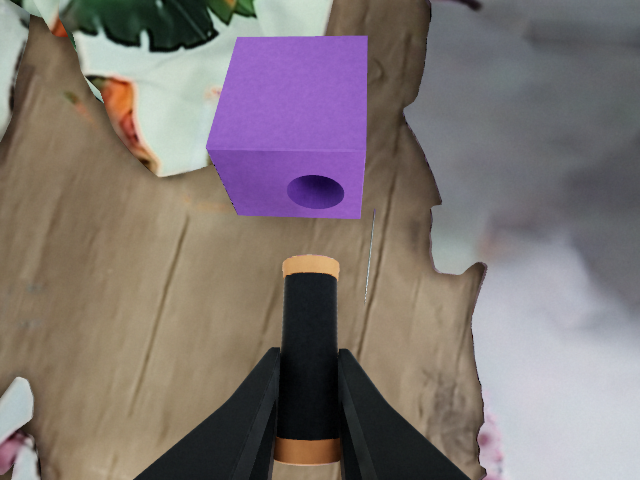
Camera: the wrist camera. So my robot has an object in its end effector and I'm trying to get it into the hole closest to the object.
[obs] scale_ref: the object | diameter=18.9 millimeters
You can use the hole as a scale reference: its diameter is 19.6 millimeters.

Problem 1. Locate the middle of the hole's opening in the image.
(315, 193)
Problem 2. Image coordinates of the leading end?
(311, 263)
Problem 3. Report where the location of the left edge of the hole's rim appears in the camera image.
(286, 190)
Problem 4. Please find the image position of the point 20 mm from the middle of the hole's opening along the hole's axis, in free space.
(310, 245)
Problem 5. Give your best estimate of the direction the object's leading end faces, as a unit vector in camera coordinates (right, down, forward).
[0.01, -0.93, 0.38]
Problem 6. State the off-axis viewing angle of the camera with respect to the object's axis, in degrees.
72 degrees
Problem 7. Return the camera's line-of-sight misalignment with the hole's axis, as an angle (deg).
55 degrees
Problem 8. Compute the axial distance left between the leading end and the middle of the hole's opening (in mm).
21.8 mm
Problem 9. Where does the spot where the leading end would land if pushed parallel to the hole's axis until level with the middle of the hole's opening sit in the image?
(315, 209)
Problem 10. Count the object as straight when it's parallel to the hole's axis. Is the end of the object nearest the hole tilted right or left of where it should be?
left
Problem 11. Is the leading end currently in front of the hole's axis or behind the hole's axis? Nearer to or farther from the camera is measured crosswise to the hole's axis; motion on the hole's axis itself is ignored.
Behind
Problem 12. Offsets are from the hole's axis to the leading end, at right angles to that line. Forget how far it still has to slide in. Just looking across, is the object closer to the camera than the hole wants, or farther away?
farther away
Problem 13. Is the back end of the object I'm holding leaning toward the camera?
No.
